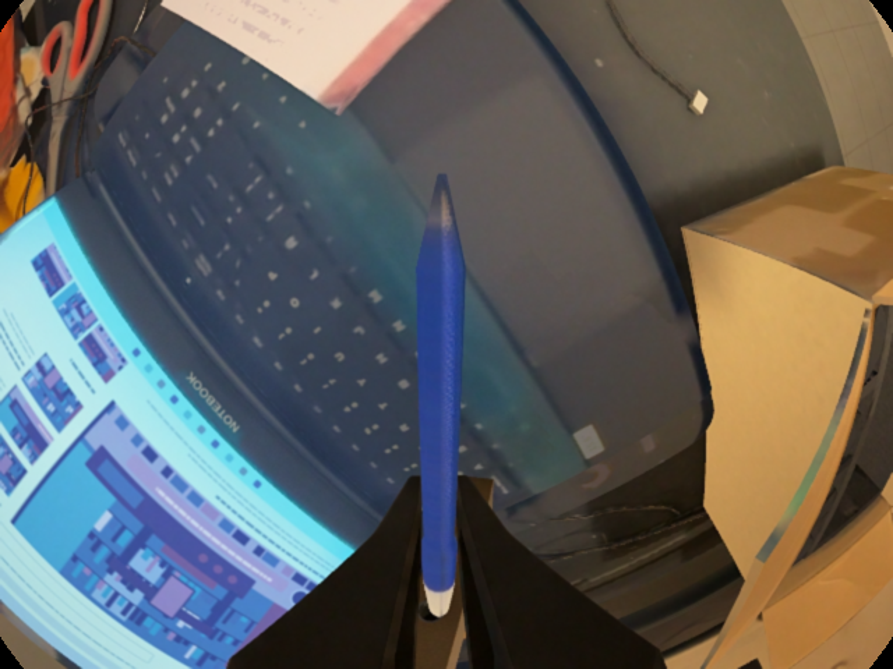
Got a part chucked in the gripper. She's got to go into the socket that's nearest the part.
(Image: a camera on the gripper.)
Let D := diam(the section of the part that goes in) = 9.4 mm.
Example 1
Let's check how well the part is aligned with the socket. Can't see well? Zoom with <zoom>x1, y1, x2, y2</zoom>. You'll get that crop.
<zoom>380, 529, 520, 669</zoom>
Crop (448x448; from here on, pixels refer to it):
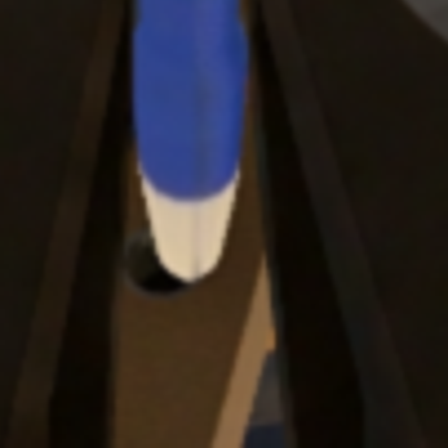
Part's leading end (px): (189, 272)
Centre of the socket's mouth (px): (162, 261)
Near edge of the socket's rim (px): (168, 293)
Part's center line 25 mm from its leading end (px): (189, 197)
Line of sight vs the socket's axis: 24°
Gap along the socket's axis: 0.3 mm
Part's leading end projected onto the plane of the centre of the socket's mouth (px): (189, 272)
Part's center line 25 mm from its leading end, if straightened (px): (175, 197)
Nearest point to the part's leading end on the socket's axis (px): (161, 261)
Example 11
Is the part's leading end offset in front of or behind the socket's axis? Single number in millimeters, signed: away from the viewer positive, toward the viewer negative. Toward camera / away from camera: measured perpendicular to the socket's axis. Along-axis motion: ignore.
-2.5
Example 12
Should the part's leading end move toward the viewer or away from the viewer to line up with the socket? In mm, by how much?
2.5 mm away
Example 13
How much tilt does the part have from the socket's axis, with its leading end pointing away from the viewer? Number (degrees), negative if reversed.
1
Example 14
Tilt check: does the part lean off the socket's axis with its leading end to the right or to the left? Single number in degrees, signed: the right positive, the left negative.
-4
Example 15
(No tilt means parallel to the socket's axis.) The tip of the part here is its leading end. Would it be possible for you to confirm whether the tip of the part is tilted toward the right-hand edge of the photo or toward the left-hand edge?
It is tilted toward the left-hand edge.
